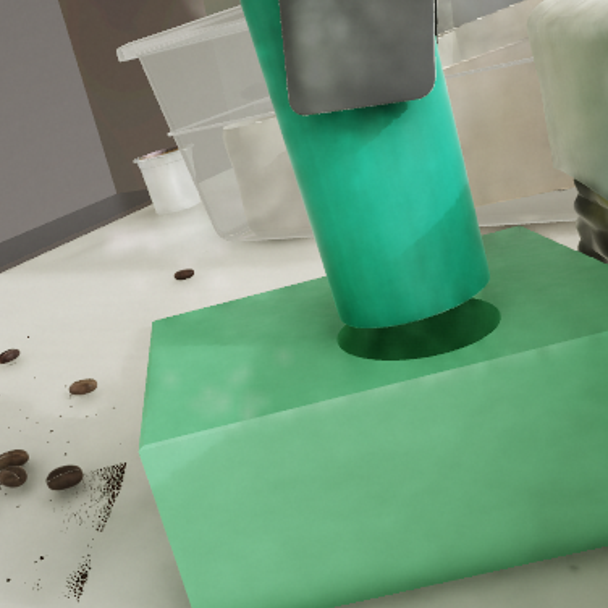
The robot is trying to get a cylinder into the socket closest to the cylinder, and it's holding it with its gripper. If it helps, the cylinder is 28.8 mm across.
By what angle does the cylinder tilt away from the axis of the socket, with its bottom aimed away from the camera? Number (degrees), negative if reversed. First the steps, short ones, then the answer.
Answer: If it were straight, the cylinder would be seen about 70° from end-on
It's seen about 72° from end-on
Its top leans 72 - 70 = 2° further from the camera, so its bottom points nearer to the camera
So: -2
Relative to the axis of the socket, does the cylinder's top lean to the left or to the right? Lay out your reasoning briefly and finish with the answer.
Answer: Bottom at [412, 297]
30 mm back along its center line: [370, 143]
If it were straight, that would be at [390, 138]
The difference has a component of 20.3 px to the left
At about 5.88 px/mm, that's 20.3 / 5.88 = 3.5 mm
Its top leans asin(3.5 / 30) = 7° that way, so its bottom points to the right
So: left
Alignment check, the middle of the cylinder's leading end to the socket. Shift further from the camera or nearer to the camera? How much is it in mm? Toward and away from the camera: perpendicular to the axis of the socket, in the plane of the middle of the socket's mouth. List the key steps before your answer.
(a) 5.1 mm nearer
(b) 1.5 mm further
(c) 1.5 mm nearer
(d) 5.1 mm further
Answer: Bottom at [412, 297], socket at [415, 325]
Gap along the axis ≈ 3.9 mm
Pushed straight in, it lands at [415, 316]
Its miss has a component of 9.8 px further from the camera
Scale that way ≈ 1.92 px/mm
Offset = 9.8 / 1.92 = 5.1 mm
So: a
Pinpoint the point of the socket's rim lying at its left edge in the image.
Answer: [336, 338]
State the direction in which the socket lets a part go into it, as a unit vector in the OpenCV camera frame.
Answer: [0.25, 0.88, 0.41]
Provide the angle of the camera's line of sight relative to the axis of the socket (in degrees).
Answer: 68
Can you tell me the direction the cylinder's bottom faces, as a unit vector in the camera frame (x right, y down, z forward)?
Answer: [0.35, 0.87, 0.34]
